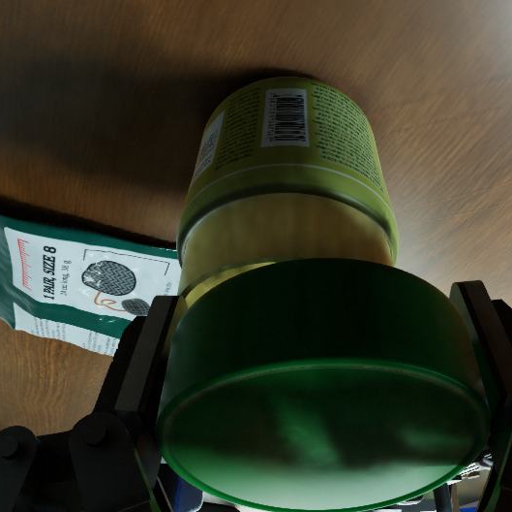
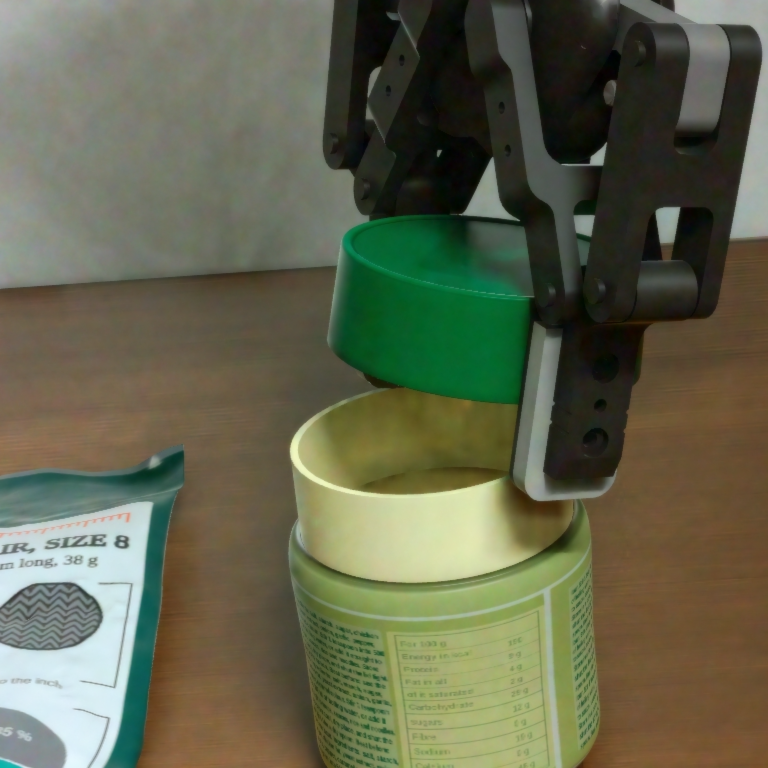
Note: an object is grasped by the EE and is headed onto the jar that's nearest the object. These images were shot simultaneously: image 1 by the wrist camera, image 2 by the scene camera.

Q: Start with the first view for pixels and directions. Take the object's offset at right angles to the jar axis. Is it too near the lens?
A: Yes
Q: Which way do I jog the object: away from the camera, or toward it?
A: away
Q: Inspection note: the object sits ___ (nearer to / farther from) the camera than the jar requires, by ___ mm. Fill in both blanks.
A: Nearer to, 11.7 mm
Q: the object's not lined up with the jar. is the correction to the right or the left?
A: to the left
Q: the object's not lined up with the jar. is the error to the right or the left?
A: to the right
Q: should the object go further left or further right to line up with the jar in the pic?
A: further left
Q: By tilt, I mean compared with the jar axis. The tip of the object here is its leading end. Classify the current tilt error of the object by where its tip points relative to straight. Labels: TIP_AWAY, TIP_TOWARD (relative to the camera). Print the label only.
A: TIP_AWAY
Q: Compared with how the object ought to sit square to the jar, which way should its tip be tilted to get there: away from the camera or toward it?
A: Toward it
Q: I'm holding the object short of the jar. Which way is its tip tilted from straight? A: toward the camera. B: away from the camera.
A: B
